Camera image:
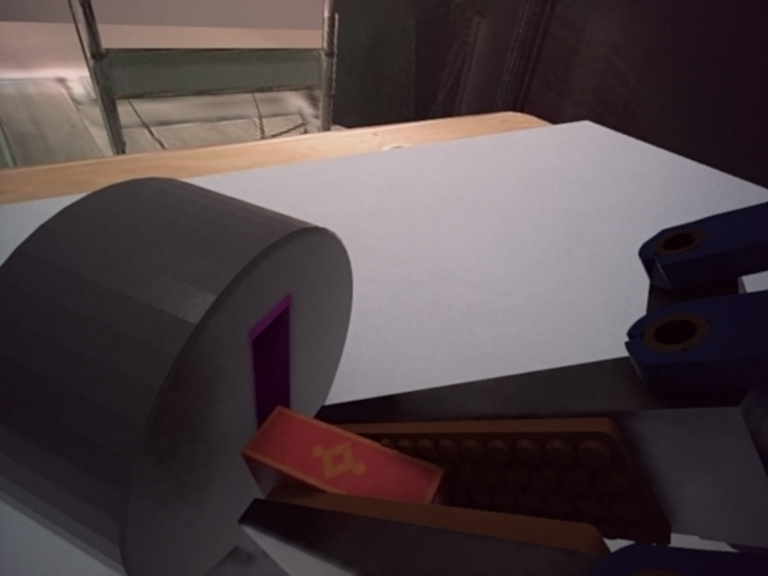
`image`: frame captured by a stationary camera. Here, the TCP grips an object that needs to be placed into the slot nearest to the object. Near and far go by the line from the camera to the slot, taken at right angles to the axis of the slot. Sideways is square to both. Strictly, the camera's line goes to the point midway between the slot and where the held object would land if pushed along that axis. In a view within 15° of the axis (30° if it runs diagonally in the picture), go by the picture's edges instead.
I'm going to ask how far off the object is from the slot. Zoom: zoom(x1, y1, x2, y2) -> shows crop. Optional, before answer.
zoom(50, 136, 490, 576)
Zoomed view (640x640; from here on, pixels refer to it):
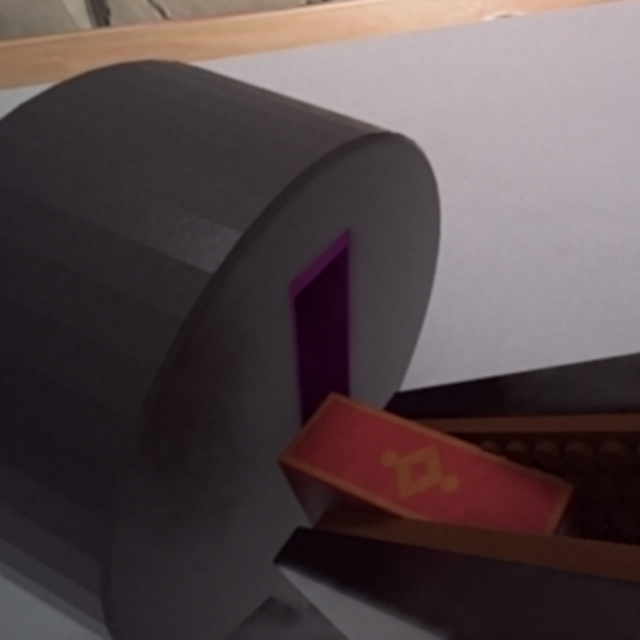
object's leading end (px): (350, 521)
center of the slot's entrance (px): (326, 383)
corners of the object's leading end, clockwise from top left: (331, 389), (403, 564), (365, 629), (274, 459)
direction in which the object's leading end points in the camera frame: [-0.88, -0.18, 0.44]
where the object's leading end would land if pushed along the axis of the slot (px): (274, 482)
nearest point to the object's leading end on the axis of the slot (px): (400, 416)
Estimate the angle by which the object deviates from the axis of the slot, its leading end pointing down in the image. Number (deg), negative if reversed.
2.0
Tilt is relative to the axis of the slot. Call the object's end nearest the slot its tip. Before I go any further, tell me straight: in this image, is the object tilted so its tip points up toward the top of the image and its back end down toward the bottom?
No
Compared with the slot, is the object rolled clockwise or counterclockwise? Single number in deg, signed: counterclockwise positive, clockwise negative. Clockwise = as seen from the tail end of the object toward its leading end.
5.8
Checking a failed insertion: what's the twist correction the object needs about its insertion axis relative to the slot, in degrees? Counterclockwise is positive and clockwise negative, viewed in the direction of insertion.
-5.8°
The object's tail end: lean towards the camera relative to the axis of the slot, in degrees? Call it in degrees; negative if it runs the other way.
13.4
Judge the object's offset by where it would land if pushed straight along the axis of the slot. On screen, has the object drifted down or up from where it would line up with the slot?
Down
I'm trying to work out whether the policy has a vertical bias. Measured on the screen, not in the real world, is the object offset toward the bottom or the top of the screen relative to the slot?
Bottom
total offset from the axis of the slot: 15.1 mm
